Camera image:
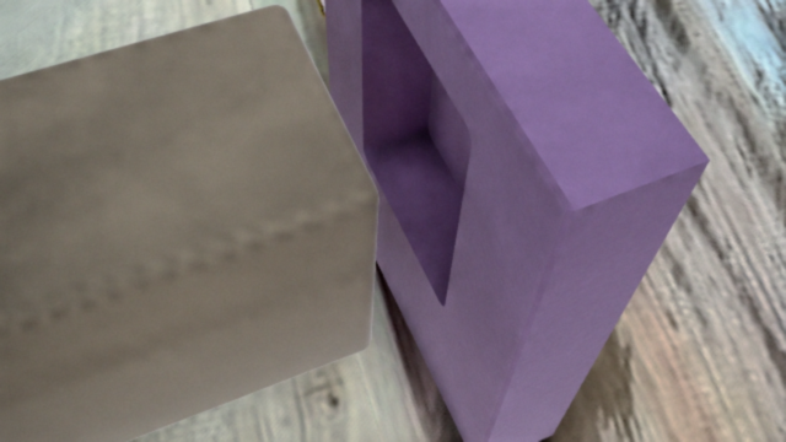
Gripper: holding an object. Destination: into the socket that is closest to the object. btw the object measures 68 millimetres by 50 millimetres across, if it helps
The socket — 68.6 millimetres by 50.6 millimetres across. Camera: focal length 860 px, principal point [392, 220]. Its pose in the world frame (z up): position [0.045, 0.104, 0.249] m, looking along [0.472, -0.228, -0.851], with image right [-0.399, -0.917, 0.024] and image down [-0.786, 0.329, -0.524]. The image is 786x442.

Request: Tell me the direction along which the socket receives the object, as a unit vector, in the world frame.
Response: [0.00, -1.00, 0.00]

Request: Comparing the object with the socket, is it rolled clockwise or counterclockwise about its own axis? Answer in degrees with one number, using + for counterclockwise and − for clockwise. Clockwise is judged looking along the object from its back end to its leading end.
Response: -1

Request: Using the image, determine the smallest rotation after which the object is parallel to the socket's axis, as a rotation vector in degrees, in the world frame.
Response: [-1, 0, 0]

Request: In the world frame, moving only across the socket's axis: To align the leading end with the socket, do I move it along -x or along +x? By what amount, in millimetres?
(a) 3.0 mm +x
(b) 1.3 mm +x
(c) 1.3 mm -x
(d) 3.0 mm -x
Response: a

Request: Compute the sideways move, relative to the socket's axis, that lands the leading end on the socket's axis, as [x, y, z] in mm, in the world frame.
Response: [3.0, 0.0, 2.4]

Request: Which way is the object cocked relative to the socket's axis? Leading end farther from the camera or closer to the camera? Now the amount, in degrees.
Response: 0 degrees

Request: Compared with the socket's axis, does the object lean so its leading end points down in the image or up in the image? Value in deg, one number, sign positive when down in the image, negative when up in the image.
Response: 0

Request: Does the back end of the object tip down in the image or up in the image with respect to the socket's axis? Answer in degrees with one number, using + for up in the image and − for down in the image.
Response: 0

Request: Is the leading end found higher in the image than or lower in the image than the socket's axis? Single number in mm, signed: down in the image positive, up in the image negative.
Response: +3.8

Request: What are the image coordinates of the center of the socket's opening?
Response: [406, 146]

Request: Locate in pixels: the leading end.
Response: [334, 189]

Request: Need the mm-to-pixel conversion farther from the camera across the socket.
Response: 1.2

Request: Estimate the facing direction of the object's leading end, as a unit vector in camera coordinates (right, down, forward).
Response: [0.92, -0.32, 0.24]

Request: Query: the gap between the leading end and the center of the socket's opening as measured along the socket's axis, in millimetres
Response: 18.2 mm

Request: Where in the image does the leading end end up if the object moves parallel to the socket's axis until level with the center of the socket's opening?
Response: [411, 162]
